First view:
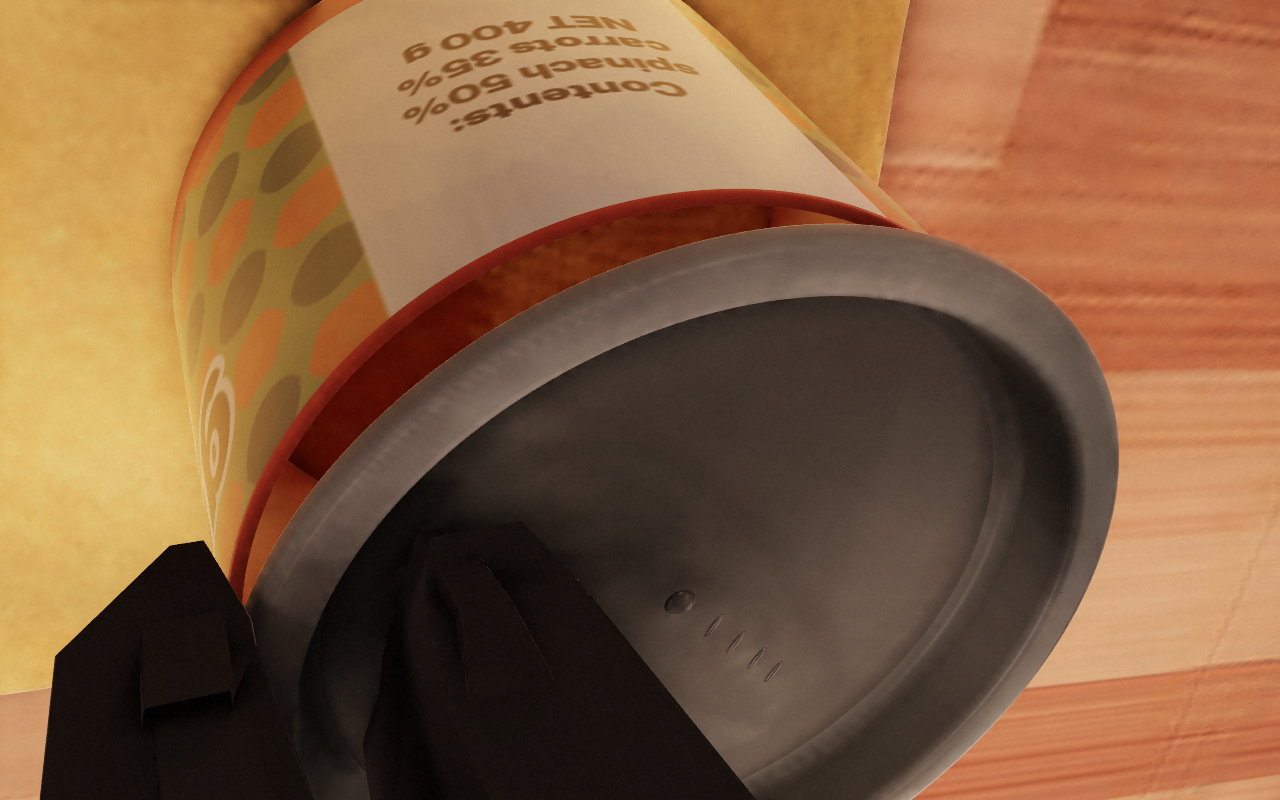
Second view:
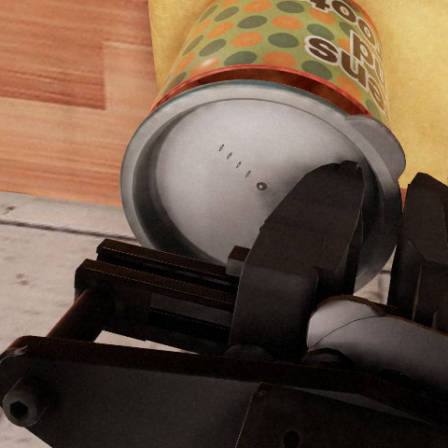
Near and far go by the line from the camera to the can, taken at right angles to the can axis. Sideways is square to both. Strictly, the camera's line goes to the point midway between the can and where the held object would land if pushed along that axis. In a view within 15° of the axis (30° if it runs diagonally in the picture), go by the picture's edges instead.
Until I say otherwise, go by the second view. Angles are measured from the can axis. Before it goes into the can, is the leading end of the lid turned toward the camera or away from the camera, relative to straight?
away
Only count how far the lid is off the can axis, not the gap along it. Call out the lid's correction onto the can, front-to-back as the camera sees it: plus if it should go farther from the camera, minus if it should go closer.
-2 mm
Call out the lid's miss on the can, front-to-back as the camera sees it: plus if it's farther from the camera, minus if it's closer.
+2 mm
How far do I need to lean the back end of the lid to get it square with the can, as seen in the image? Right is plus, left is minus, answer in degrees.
4°
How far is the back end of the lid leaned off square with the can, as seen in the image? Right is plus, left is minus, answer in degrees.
-4°
